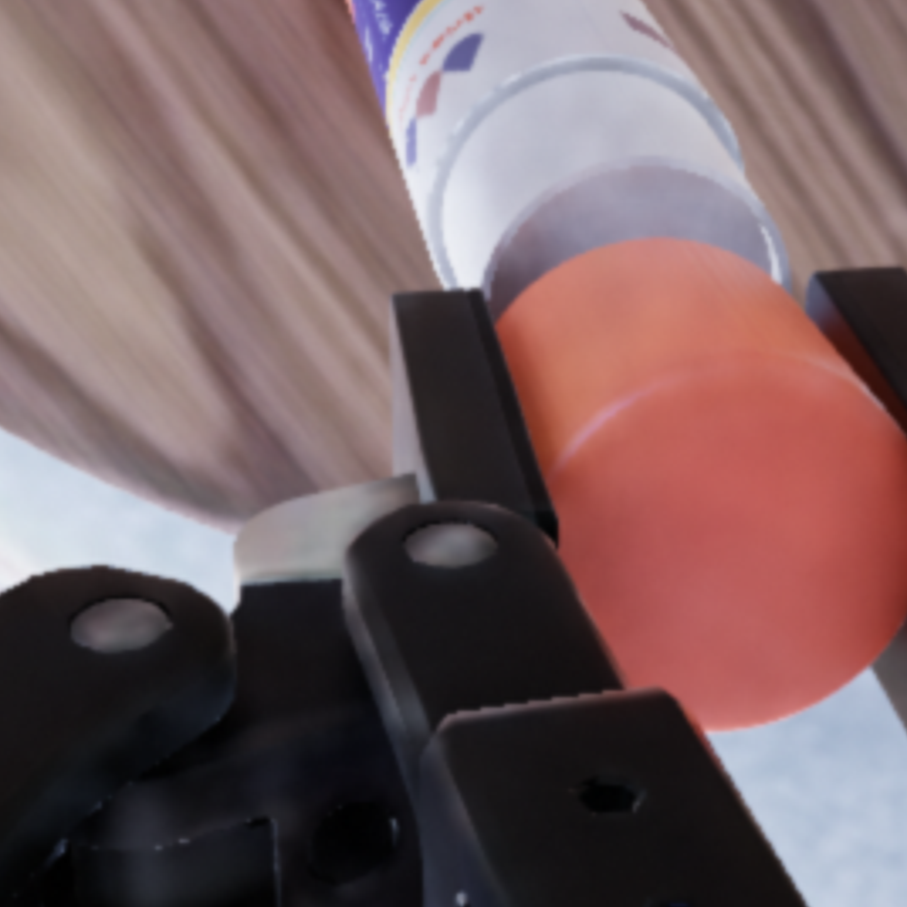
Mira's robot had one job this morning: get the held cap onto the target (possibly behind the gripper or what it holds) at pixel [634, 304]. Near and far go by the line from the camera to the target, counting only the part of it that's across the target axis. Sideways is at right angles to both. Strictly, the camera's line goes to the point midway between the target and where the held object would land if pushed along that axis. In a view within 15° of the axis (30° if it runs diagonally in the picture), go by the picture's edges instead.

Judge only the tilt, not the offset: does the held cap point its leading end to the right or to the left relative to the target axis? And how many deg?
2° left
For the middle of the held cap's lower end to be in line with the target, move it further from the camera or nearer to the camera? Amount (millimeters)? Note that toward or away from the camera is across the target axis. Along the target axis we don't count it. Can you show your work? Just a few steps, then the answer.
Leading end at (644, 411), target at (634, 304)
Gap along the axis ≈ 6.2 mm
Pushed straight on, it lands at (627, 374)
Its miss has a component of 60.6 px further from the camera
Scale that way ≈ 11.69 px/mm
Offset = 60.6 / 11.69 = 5.2 mm
Answer: 5.2 mm nearer
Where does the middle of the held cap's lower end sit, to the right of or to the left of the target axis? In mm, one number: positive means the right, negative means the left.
-2.8
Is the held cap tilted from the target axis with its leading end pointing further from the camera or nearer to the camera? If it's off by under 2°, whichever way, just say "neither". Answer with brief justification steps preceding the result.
If it were straight, the held cap would be seen about 30° from end-on
It's seen about 24° from end-on
Its rear end leans 30 - 24 = 6° nearer to the camera, so its leading end points further from the camera
Answer: Further
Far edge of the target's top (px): (694, 428)
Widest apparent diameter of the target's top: 322 px
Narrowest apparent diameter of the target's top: 280 px
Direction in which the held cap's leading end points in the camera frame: [-0.05, -0.35, 0.93]
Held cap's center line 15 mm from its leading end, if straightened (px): (691, 511)
